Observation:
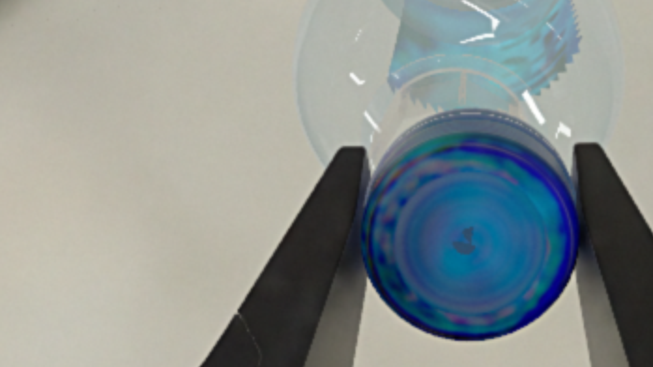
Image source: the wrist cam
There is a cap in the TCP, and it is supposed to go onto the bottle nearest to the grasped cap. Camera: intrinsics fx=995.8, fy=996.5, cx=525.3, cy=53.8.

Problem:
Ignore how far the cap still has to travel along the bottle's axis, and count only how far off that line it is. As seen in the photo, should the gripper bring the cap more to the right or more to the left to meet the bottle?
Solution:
It should bring it more to the left.

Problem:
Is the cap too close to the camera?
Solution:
No.

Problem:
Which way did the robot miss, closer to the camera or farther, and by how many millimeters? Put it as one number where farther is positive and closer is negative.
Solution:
+1.8 mm

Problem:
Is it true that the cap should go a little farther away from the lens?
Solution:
No

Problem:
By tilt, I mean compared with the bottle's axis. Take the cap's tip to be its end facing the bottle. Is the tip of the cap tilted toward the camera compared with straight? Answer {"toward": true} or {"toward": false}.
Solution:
{"toward": false}
